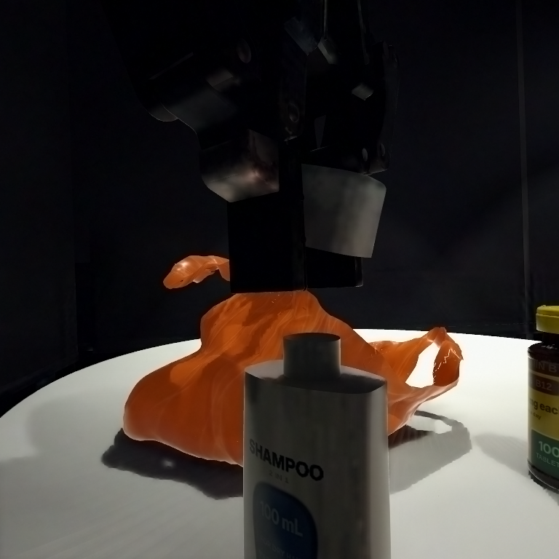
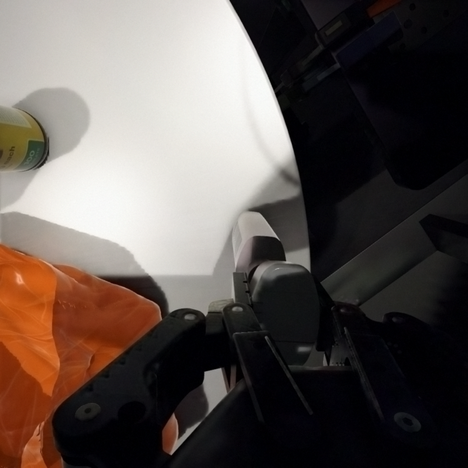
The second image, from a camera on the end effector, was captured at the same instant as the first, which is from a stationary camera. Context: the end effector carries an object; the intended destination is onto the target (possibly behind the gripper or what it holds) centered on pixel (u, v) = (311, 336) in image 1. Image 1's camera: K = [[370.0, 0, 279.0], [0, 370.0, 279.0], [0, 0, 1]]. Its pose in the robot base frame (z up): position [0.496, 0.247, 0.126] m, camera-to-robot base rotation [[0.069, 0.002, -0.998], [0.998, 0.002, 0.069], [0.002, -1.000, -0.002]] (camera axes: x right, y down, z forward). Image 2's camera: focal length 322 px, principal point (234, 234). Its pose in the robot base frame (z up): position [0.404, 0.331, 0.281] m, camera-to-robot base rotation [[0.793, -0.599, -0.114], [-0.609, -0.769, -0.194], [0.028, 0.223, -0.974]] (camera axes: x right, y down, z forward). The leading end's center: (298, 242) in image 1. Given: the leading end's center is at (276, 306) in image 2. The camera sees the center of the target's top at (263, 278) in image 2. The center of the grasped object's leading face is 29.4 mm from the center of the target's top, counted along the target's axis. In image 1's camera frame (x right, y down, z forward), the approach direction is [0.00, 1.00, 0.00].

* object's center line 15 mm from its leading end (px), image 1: (307, 194)
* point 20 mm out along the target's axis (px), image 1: (311, 272)
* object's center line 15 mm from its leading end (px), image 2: (282, 314)
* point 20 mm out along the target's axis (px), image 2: (268, 292)
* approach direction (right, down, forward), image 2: [-0.03, -0.22, 0.97]
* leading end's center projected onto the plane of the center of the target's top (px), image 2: (268, 284)
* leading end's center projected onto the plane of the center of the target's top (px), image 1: (297, 336)

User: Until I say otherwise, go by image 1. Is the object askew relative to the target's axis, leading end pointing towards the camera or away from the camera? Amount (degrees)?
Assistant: 8° away

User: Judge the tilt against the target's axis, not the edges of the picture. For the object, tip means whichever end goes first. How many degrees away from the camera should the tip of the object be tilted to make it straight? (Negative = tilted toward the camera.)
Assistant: -8°

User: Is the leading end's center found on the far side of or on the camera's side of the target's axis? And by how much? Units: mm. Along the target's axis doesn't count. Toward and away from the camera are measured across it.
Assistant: 0.8 mm to the camera's side

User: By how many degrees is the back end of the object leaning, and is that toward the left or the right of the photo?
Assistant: 11°, toward the right.

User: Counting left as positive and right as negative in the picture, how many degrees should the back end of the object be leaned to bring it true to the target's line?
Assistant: 11°
